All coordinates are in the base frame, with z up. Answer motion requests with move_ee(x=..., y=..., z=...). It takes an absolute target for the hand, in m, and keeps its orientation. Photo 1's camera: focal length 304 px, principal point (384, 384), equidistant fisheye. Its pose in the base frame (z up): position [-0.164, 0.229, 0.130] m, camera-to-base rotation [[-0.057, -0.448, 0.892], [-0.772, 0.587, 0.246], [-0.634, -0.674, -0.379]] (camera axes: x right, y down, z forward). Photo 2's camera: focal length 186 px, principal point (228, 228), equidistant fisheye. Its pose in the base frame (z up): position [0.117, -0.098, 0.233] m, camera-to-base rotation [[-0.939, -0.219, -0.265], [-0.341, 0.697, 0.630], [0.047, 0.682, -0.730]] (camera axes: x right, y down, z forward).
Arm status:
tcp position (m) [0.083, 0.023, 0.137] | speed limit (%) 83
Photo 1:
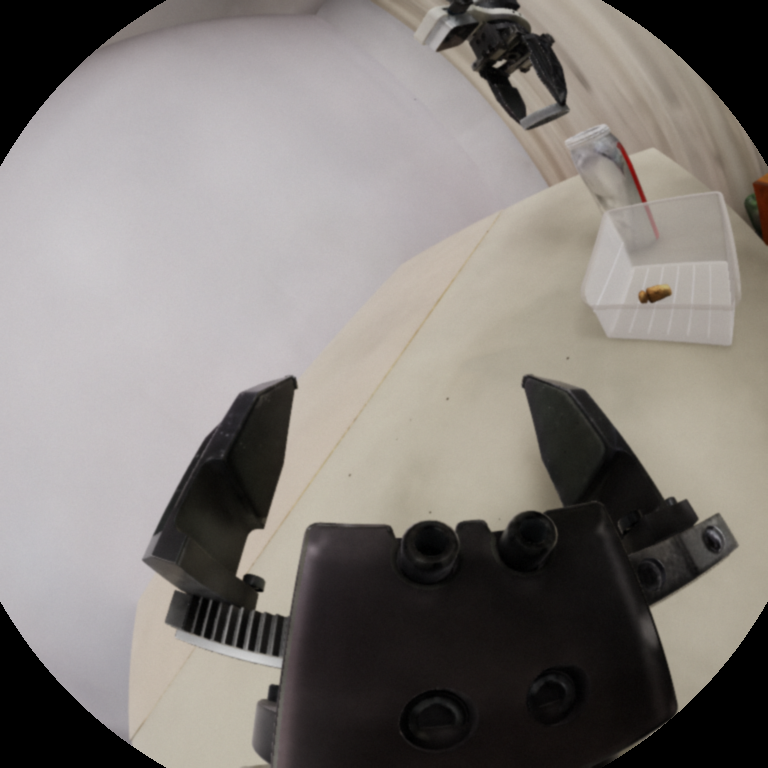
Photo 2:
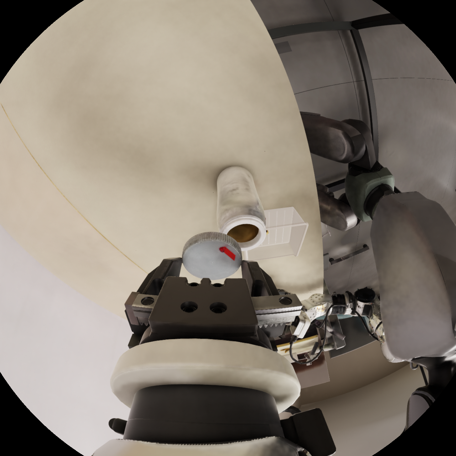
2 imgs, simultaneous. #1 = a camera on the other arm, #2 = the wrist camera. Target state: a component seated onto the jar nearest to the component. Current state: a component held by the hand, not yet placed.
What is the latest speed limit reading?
83%
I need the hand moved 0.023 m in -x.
move_ee(x=0.060, y=0.023, z=0.137)
